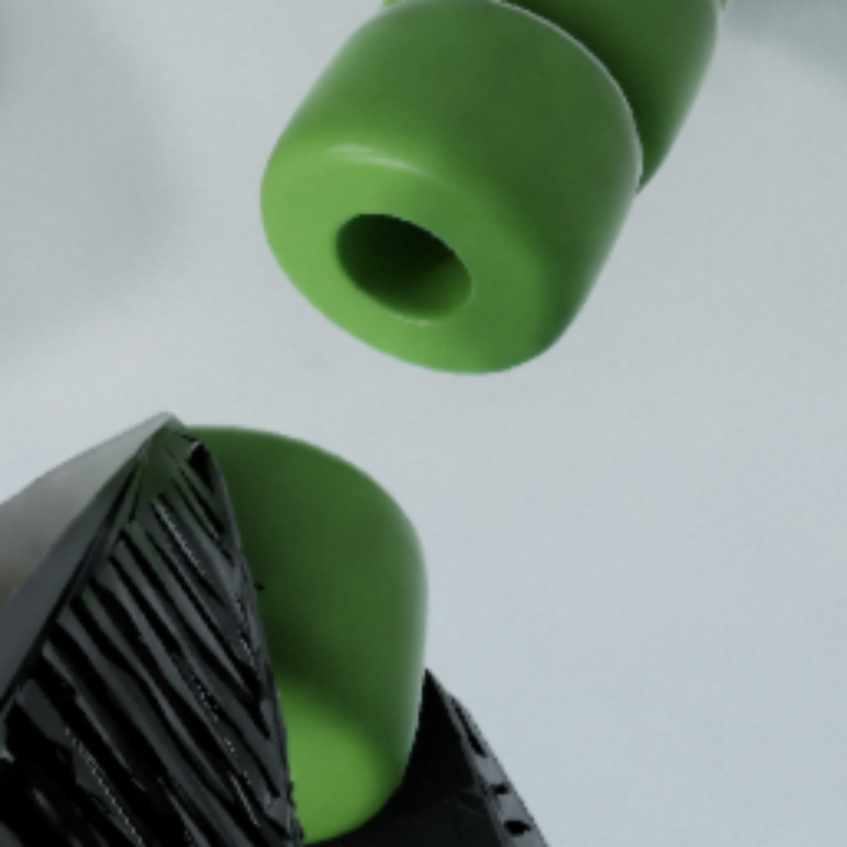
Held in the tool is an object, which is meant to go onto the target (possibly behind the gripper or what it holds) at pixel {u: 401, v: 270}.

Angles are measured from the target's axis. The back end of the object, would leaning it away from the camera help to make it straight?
Yes
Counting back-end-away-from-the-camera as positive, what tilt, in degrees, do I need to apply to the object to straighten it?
10 degrees
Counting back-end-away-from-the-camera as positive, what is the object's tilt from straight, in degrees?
-10 degrees
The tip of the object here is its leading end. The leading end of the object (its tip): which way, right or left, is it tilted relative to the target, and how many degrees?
Left, 16°
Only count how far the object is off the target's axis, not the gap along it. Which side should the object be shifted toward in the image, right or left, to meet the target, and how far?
Right, 0.7 mm
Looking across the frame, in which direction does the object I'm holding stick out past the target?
To the left.
